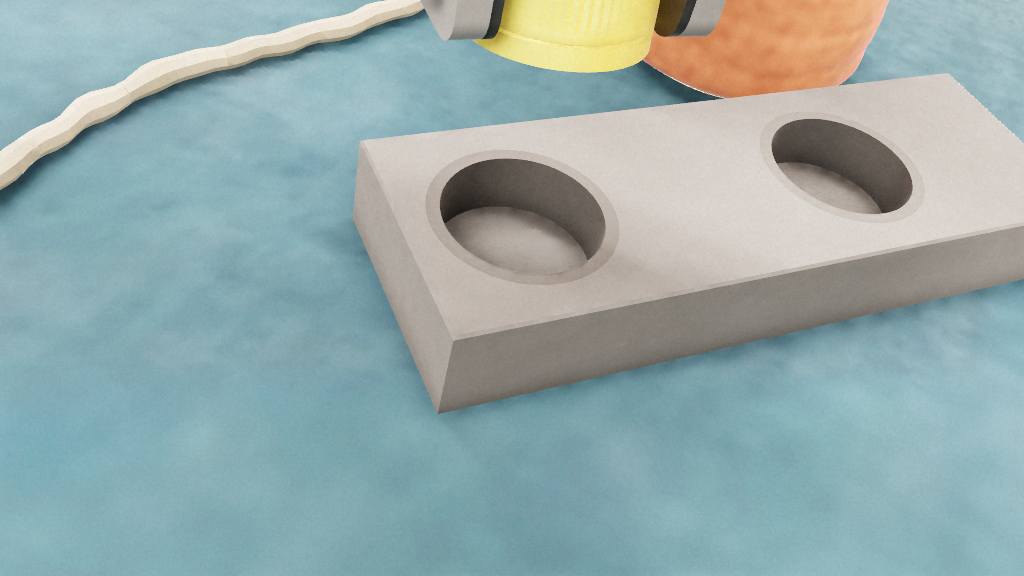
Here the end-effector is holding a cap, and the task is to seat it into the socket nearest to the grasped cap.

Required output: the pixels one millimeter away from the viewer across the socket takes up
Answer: 3.7
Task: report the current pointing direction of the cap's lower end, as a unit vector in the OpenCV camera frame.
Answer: [-0.14, 0.80, 0.59]
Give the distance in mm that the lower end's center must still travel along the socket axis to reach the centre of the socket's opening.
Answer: 37.8 mm
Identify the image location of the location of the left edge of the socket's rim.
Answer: x=441, y=192
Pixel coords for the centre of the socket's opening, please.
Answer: x=523, y=213
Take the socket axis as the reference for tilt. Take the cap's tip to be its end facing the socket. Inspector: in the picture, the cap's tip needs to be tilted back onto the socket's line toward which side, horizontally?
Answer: Left
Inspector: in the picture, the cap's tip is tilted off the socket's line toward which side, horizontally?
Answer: Right
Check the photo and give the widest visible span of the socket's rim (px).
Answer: 168 px
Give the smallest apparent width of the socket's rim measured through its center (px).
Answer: 111 px
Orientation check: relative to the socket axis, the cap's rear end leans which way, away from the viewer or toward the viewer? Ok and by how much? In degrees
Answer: away, 9°
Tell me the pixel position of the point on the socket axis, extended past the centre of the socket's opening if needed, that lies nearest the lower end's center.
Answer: x=570, y=30
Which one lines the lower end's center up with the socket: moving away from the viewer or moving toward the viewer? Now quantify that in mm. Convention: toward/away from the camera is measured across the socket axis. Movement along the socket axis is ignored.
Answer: away, 0.8 mm
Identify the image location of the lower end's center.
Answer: x=554, y=30
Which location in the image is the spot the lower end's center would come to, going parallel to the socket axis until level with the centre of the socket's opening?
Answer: x=510, y=213
